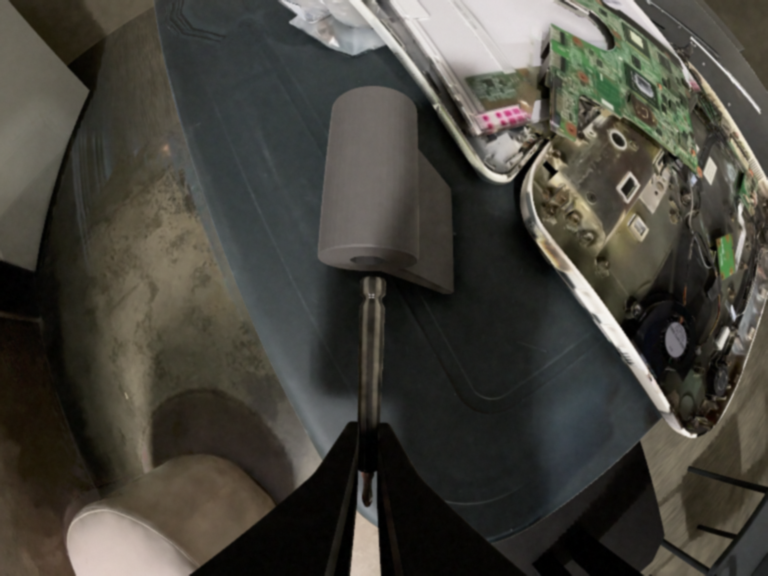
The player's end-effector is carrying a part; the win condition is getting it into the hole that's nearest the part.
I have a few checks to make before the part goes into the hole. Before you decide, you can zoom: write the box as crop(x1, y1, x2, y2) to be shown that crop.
crop(310, 230, 460, 380)
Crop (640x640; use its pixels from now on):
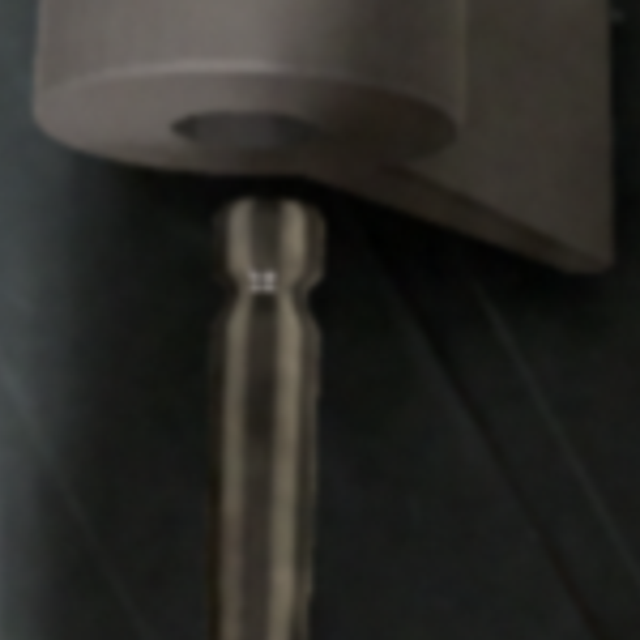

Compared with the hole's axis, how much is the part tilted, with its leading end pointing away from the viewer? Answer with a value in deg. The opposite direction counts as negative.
-3

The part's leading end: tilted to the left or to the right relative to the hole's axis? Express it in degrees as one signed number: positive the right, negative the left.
0

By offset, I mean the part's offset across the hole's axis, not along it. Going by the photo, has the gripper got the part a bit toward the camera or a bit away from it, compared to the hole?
A bit away from the camera, 4 mm.

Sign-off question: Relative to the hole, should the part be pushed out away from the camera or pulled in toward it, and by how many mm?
In toward the camera, 4 mm
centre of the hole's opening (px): (247, 130)
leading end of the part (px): (269, 205)
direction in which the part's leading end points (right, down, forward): [0.03, -0.99, 0.12]

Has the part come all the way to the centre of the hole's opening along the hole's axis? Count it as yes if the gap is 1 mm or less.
no
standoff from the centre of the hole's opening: 5 mm
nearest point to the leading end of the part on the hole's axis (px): (244, 193)
